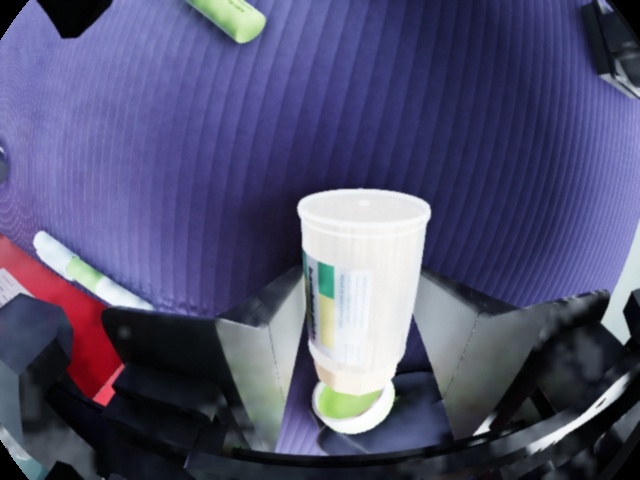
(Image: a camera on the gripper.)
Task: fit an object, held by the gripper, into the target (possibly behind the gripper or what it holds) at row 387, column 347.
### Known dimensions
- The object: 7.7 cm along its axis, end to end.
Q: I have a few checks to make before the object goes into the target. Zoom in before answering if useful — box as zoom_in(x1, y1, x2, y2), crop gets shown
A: zoom_in(160, 160, 470, 470)
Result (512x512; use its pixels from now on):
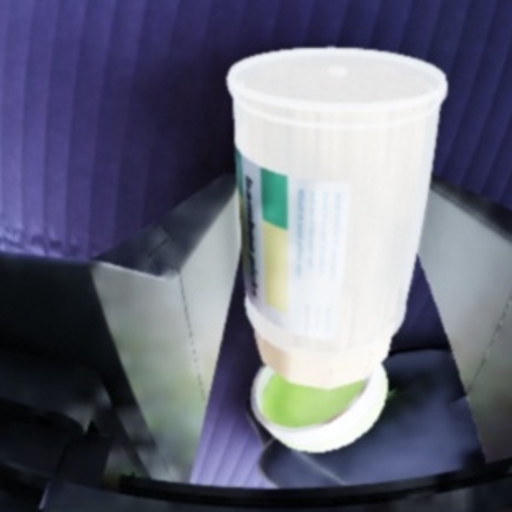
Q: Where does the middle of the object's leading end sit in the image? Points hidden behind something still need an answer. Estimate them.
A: [323, 334]
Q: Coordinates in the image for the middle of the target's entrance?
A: [309, 376]
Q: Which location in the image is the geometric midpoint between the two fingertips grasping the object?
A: [319, 192]
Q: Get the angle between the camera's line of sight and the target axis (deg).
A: 44°
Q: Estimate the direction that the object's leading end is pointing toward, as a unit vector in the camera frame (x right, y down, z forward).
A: [0.03, 0.92, 0.38]
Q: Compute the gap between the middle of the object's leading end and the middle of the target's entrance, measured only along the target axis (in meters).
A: 0.0205 m
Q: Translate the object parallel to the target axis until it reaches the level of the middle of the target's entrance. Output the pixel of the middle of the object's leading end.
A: [348, 372]
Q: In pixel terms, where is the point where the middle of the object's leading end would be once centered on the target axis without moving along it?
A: [282, 339]
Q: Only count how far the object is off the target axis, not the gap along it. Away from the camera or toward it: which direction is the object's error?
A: Toward the camera.
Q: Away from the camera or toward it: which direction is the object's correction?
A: Away from the camera.
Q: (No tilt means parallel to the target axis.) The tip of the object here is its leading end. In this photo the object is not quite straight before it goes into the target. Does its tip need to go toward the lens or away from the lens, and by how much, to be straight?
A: Toward the lens, 15°
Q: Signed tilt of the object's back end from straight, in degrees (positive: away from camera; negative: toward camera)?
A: -15°
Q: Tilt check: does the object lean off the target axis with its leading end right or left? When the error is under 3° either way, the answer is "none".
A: Left
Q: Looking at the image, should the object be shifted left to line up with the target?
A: Yes
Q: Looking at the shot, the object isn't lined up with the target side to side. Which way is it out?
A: Right
